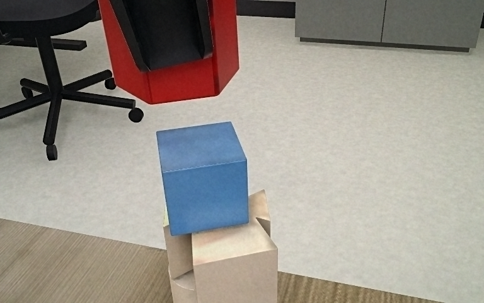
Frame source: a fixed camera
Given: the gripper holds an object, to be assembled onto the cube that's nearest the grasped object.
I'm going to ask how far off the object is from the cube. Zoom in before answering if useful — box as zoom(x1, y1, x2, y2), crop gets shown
zoom(80, 0, 310, 230)
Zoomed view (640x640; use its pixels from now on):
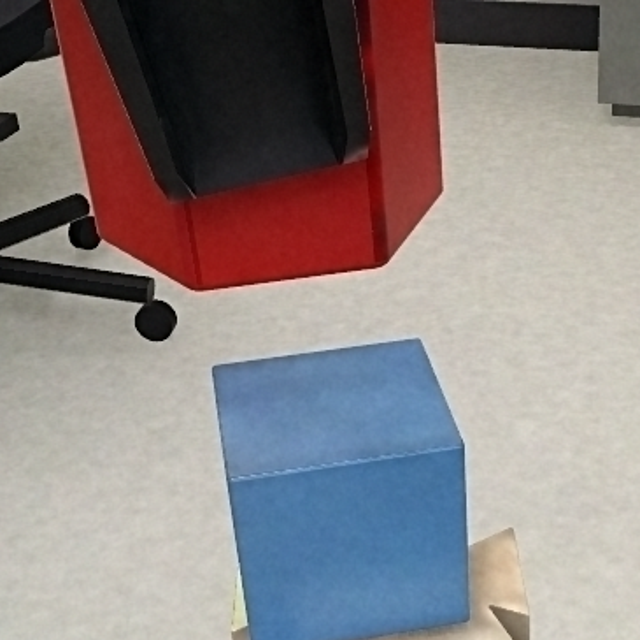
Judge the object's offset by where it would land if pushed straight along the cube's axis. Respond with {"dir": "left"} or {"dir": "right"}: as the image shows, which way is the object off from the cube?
{"dir": "left"}
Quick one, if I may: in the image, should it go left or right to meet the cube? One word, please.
right
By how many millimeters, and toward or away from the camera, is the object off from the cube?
6.8 mm away from the camera.
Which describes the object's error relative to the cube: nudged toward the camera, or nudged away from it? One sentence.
It's nudged away from the camera.
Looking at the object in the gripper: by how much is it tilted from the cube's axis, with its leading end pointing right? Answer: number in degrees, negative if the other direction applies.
1
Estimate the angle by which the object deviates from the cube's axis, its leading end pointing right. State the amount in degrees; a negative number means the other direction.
1
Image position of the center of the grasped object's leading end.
(275, 216)
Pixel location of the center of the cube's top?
(331, 401)
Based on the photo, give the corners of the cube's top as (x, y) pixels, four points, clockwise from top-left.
(209, 364), (421, 335), (467, 444), (224, 480)
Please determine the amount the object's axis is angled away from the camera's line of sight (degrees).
67
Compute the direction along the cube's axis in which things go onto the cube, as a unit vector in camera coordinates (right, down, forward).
[0.04, 0.85, 0.53]
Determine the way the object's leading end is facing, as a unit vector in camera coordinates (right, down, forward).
[0.05, 0.85, 0.53]
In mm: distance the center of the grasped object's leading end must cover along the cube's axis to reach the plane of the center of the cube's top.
24.5 mm
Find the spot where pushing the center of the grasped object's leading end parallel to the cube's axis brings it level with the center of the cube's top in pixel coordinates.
(293, 380)
